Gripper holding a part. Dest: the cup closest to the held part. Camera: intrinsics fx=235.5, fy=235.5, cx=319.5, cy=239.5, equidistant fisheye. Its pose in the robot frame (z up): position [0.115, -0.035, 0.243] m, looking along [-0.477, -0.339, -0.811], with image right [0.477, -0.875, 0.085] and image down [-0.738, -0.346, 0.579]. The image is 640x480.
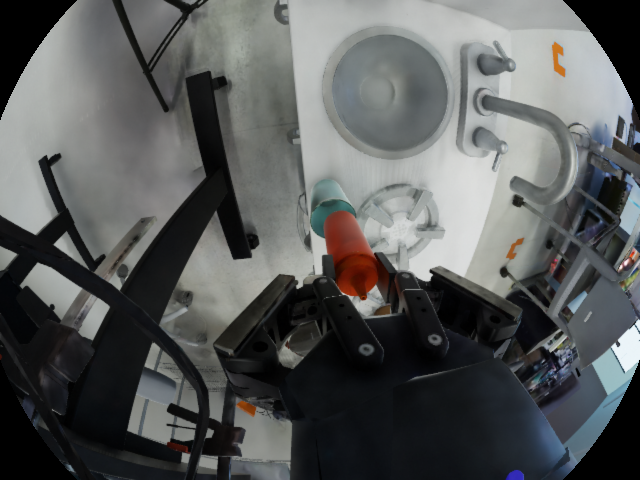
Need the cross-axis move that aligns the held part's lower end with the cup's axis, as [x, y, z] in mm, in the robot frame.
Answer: [0.5, 7.6, 0.0]
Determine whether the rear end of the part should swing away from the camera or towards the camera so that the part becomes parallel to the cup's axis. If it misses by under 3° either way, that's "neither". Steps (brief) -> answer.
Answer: Leading end at [340, 226]
50 mm back along its center line: [348, 250]
If it were straight, that would be at [349, 258]
The difference has a component of 7.2 px towards the camera
At about 0.92 px/mm, that's 7.2 / 0.92 = 7.8 mm
Its rear end leans asin(7.8 / 50) = 9° that way, so its leading end points away from the camera
Final answer: Away
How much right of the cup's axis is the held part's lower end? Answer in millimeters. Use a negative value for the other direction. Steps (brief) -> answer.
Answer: Leading end at [340, 226], cup at [333, 220]
Gap along the axis ≈ 5.1 mm
Pushed straight in, it lands at [339, 223]
Its miss has a component of 5.0 px right
Scale that way ≈ 0.99 px/mm
Offset = 5.0 / 0.99 = 5.1 mm
Final answer: 5.1
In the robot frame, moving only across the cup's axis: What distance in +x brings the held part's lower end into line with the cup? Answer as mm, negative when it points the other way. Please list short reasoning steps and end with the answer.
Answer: Move right ≈ -5.1 mm, along [0.70, -0.72, 0.00]
Move away from the camera ≈ -5.6 mm, along [-0.72, -0.70, 0.00]
x: -5.1 × 0.7 + -5.6 × -0.72 = 0.5 mm
Final answer: 0.5
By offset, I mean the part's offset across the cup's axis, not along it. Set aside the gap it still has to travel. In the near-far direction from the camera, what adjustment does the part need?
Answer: Move it nearer the camera.
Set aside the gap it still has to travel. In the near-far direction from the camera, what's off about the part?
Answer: It's too far from the camera.
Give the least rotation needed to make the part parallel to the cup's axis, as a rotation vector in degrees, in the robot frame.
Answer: [6, -7, 0]
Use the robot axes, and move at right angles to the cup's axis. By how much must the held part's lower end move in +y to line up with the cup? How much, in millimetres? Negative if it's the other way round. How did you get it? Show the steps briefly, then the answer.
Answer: Move right ≈ -5.1 mm, along [0.70, -0.72, 0.00]
Move away from the camera ≈ -5.6 mm, along [-0.72, -0.70, 0.00]
y: -5.1 × -0.72 + -5.6 × -0.7 = 7.6 mm
Final answer: 7.6
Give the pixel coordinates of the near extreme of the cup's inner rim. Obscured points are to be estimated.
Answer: [327, 201]
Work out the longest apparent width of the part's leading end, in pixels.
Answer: 34 px
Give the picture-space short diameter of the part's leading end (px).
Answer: 31 px
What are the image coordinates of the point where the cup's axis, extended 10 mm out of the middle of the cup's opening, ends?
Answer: [334, 225]
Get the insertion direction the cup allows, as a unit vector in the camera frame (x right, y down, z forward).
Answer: [-0.09, -0.58, 0.81]
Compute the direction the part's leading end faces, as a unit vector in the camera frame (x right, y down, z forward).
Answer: [-0.05, -0.45, 0.89]
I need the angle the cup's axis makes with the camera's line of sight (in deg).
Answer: 32°
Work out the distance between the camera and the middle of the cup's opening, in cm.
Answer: 23.7 cm
